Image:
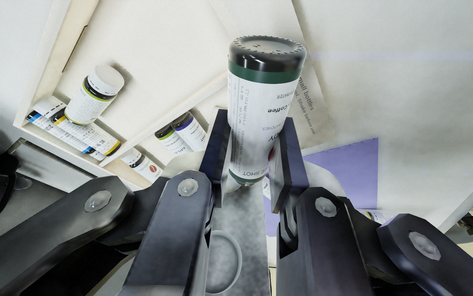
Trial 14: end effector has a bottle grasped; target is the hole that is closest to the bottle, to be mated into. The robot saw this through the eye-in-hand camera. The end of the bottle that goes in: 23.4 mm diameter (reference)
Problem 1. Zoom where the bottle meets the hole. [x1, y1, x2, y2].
[170, 40, 380, 250]
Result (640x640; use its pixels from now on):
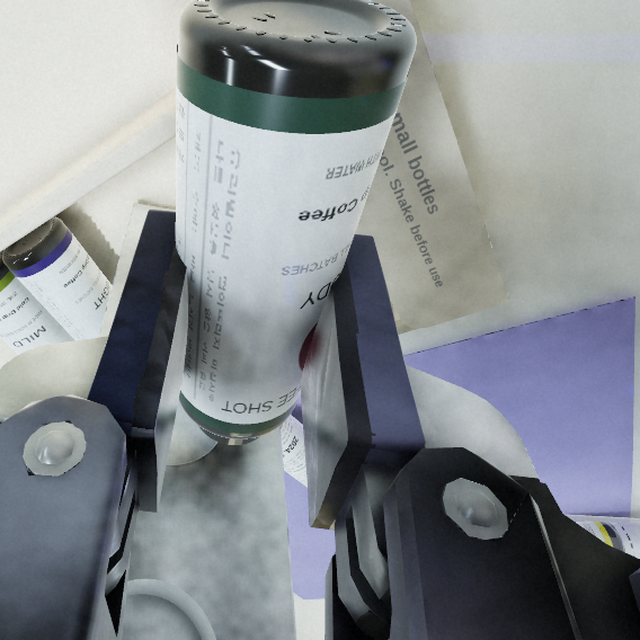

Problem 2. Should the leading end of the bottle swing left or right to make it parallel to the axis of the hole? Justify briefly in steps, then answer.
Leading end at [232, 410]
50 mm back along its center line: [268, 193]
If it were straight, that would be at [315, 200]
The difference has a component of 47.2 px left
At about 7.81 px/mm, that's 47.2 / 7.81 = 6.0 mm
Its back end leans asin(6.0 / 50) = 7° that way, so its leading end points right
Answer: Left
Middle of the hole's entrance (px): [170, 413]
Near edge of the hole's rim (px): [152, 462]
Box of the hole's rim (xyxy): [114, 369, 224, 465]

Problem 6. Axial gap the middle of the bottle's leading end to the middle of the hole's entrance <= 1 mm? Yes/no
No
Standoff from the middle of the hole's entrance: 7.1 mm
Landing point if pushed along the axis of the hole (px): [225, 427]
